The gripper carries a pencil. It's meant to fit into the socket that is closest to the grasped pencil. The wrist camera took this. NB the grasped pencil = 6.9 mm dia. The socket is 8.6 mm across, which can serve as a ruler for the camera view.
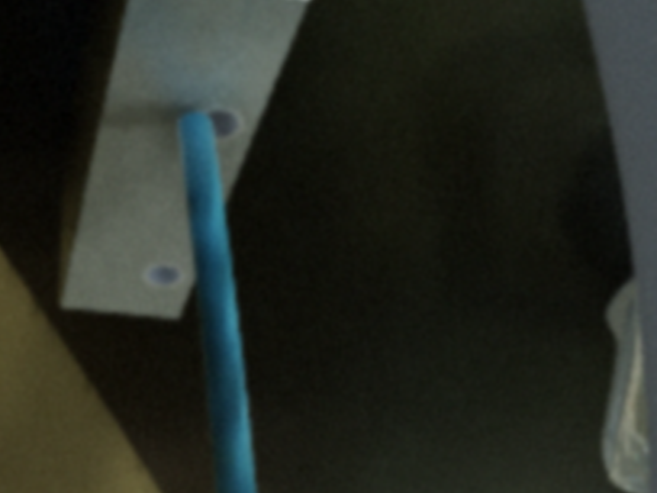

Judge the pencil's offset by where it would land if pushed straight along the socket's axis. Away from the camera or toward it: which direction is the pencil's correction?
Away from the camera.

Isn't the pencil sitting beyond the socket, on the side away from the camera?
No

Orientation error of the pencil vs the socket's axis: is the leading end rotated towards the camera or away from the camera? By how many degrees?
5° towards

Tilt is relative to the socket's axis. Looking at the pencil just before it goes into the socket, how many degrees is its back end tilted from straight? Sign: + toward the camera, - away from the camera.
-5°

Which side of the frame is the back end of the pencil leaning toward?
Right
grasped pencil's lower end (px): [194, 120]
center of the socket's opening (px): [218, 124]
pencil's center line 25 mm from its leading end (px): [206, 219]
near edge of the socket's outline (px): [217, 110]
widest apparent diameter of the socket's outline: 42 px
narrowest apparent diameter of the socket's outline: 27 px
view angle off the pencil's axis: 52°
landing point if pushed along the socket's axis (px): [194, 115]
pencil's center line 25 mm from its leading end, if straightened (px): [198, 213]
